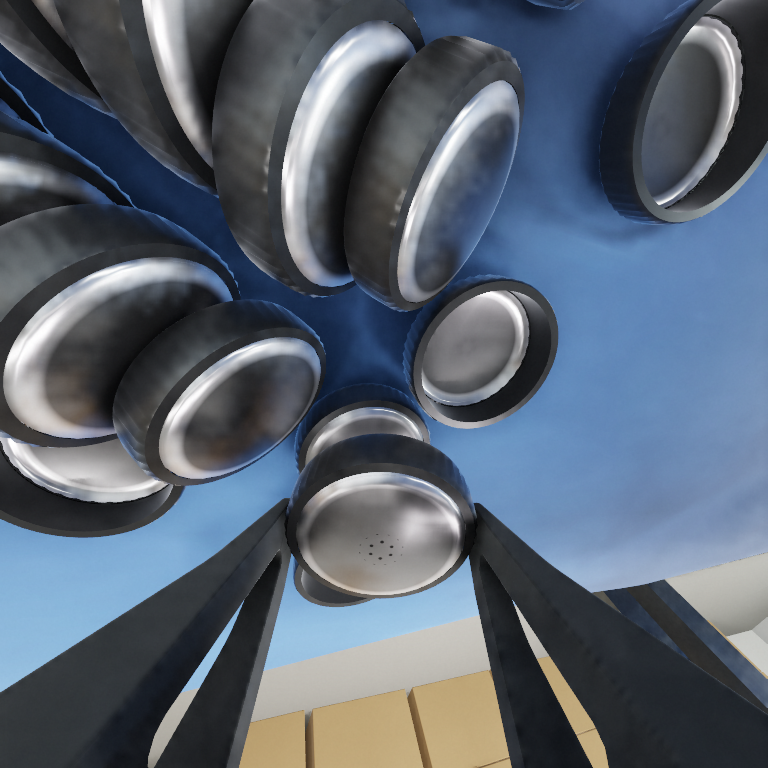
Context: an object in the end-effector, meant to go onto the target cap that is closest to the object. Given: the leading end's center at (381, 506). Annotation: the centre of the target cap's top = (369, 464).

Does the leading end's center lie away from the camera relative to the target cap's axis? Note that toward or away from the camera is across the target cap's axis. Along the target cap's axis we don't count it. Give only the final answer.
no
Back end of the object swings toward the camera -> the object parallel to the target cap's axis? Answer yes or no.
no
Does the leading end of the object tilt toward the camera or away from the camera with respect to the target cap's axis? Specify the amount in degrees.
away, 6°
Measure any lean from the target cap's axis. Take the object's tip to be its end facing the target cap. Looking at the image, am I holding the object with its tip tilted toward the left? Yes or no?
No
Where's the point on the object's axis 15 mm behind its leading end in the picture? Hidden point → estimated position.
(381, 546)
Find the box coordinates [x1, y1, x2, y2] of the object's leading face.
[293, 431, 468, 565]
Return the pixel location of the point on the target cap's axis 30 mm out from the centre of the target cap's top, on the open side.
(388, 527)
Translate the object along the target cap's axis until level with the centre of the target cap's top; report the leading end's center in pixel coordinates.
(366, 458)
